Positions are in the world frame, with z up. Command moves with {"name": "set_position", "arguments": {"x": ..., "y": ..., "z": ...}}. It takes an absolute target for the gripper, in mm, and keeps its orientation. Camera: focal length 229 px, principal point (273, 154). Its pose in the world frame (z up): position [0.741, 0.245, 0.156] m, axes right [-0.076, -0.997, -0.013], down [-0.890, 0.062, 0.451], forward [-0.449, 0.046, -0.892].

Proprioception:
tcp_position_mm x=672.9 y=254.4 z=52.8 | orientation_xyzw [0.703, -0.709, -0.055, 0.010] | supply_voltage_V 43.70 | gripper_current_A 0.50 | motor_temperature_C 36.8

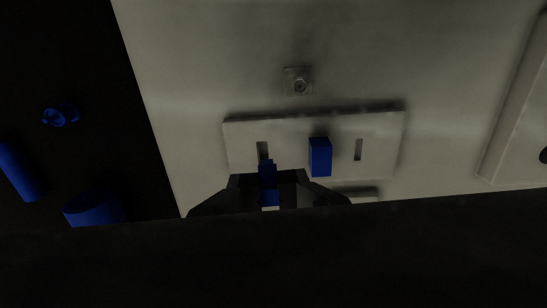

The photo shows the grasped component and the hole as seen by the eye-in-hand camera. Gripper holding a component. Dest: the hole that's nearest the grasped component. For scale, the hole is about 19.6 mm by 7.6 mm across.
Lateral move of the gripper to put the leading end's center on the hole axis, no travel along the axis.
{"name": "set_position", "arguments": {"x": 672.9, "y": 259.0, "z": 52.8}}
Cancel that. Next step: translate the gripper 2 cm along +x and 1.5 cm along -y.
{"name": "set_position", "arguments": {"x": 692.9, "y": 239.4, "z": 52.8}}
